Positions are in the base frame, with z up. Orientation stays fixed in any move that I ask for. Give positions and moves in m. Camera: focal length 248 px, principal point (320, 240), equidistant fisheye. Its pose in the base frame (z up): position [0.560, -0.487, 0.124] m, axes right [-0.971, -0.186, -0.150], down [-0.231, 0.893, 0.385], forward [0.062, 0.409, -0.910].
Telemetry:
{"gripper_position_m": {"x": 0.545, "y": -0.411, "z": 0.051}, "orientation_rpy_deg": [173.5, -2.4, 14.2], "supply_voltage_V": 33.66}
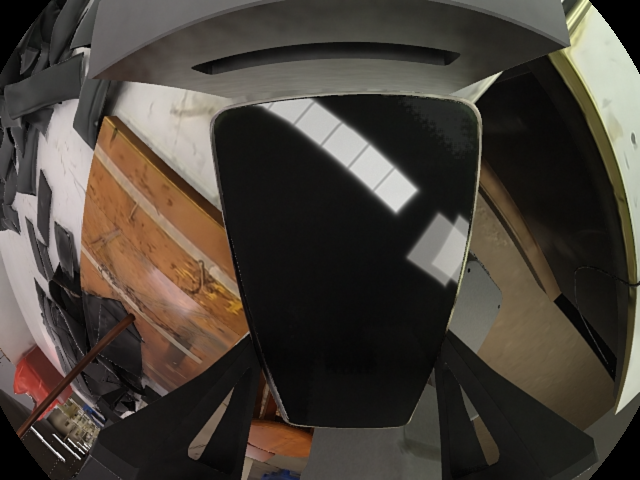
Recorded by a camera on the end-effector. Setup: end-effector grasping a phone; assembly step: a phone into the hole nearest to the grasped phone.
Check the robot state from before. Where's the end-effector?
{"x": 0.545, "y": -0.411, "z": 0.051}
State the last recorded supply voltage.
33.66 V
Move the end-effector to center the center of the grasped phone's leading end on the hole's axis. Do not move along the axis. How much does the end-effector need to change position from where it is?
{"x": 0.006, "y": 0.001, "z": -0.002}
